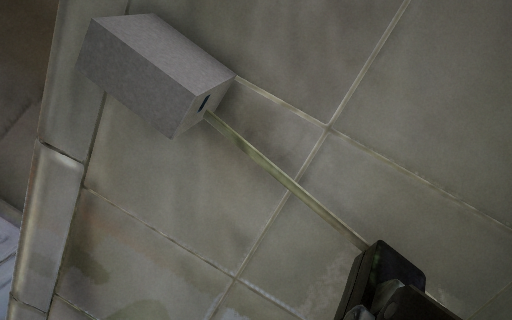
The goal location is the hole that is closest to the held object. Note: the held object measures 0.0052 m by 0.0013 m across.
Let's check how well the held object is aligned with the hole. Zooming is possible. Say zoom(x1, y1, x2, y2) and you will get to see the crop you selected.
zoom(150, 60, 260, 170)
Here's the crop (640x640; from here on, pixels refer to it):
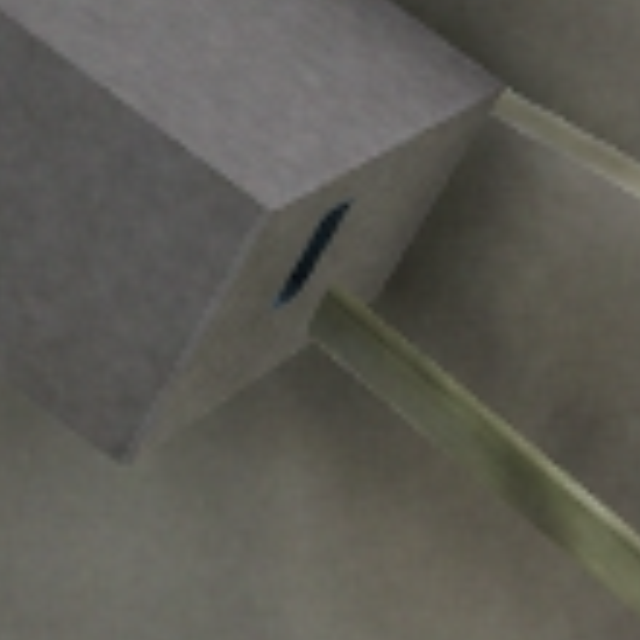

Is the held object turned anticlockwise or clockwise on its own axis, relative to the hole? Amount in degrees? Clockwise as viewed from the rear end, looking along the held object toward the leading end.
Unclear from this view: probably between 6° clockwise and 32° anticlockwise. I'd look again from closer, or from another side.

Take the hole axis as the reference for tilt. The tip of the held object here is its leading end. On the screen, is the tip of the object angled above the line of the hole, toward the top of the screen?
Yes

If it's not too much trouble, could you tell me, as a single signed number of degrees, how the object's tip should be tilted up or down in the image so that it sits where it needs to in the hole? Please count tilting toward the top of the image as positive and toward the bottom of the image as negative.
-3°

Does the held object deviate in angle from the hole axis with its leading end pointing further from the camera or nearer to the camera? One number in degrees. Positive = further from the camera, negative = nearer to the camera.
5

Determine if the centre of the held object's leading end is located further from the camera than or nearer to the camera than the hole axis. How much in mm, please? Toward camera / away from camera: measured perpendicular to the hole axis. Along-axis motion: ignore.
Nearer, 2.6 mm

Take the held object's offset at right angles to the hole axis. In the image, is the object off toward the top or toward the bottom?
Bottom

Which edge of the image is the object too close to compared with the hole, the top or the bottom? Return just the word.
bottom

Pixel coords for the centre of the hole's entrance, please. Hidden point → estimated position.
[311, 254]

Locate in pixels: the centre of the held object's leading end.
[320, 308]

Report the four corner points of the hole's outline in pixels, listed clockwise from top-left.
[325, 214], [353, 199], [298, 292], [270, 310]

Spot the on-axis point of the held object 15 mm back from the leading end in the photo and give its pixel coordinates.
[481, 443]

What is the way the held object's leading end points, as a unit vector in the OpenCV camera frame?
[-0.76, -0.64, 0.10]

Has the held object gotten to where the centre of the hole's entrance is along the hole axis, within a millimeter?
No

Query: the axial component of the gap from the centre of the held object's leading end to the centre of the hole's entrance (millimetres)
3.3 mm

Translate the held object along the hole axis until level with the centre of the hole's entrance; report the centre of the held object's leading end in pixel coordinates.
[283, 280]

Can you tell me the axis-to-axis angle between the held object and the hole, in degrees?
6°
